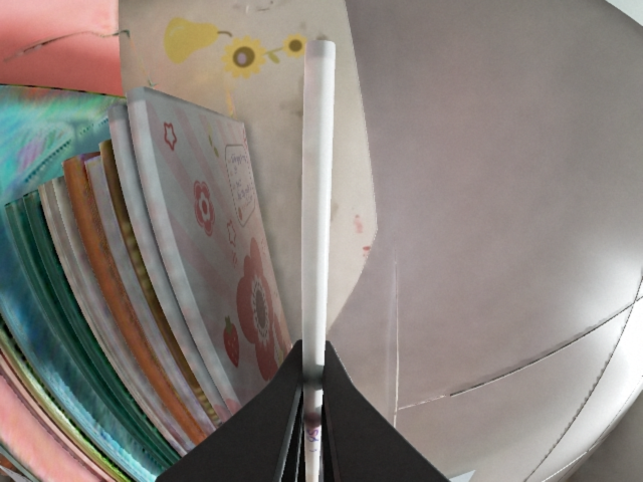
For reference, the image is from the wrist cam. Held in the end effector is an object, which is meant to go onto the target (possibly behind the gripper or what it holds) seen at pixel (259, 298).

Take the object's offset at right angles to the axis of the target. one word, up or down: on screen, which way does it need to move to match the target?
up

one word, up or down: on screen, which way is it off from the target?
down

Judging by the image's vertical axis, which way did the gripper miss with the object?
Down

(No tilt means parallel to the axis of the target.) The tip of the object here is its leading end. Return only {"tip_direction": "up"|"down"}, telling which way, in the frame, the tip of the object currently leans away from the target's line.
{"tip_direction": "up"}

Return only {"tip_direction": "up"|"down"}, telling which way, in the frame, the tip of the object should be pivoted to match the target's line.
{"tip_direction": "down"}
